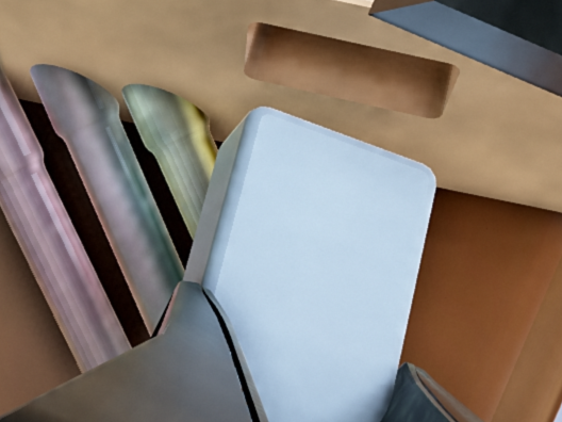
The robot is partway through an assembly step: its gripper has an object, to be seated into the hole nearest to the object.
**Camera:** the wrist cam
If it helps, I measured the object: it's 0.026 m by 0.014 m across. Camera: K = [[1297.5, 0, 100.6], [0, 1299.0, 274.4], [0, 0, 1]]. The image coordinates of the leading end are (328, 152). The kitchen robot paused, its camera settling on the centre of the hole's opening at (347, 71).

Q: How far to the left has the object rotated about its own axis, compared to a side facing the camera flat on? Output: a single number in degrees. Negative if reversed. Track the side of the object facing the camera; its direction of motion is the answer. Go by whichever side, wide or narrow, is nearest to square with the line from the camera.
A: -17
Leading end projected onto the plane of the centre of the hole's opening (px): (344, 89)
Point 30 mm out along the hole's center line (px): (294, 284)

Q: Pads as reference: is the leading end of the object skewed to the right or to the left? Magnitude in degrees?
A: 2° left

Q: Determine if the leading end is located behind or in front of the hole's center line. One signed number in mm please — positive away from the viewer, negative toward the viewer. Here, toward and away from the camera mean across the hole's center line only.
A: 5

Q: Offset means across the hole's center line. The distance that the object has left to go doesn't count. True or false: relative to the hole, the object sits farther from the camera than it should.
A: True
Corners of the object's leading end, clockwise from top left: (255, 97), (442, 166), (394, 201), (221, 138)
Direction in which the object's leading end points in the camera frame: [0.27, -0.91, 0.32]
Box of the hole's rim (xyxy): [243, 19, 462, 120]

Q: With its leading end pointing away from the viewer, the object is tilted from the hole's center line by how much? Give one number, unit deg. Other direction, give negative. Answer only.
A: 0

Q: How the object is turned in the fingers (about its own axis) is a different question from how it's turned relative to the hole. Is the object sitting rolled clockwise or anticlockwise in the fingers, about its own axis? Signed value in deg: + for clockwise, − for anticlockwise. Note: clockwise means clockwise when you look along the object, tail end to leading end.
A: 0

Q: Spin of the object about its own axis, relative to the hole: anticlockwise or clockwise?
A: Clockwise

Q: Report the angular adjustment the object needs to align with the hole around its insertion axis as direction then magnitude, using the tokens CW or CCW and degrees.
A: CCW 16
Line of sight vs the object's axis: 64°

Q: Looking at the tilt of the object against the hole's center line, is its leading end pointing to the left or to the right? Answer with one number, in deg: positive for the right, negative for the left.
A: 0
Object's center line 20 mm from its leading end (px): (294, 292)
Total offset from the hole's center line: 5 mm
